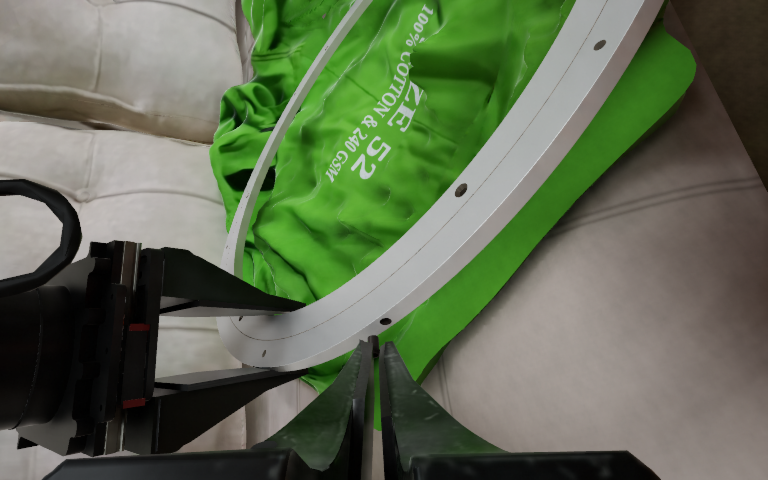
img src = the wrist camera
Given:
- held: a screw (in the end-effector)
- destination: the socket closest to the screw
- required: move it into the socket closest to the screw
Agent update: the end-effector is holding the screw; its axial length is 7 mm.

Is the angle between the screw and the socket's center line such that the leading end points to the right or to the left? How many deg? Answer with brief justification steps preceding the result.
Leading end at (373, 338)
10 mm back along its center line: (374, 362)
If it were straight, that would be at (374, 362)
The difference has a component of 0.0 px to the left
At about 2.82 px/mm, that's 0.0 / 2.82 = 0.0 mm
Its tail end leans asin(0.0 / 10) = 0° that way
=> 0°
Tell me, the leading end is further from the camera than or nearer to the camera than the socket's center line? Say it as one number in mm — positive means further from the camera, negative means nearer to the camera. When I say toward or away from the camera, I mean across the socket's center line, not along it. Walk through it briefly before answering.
Leading end at (373, 338), socket at (385, 321)
Gap along the axis ≈ 2.9 mm
Pushed straight in, it lands at (372, 331)
Its miss has a component of 9.0 px further from the camera
Scale that way ≈ 1.52 px/mm
Offset = 9.0 / 1.52 = 5.9 mm
=> +5.9
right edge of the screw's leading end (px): (378, 337)
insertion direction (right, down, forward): [-0.07, -0.70, 0.71]
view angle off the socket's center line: 56°
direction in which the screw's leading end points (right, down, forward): [-0.07, -0.70, 0.71]
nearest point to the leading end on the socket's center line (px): (386, 328)
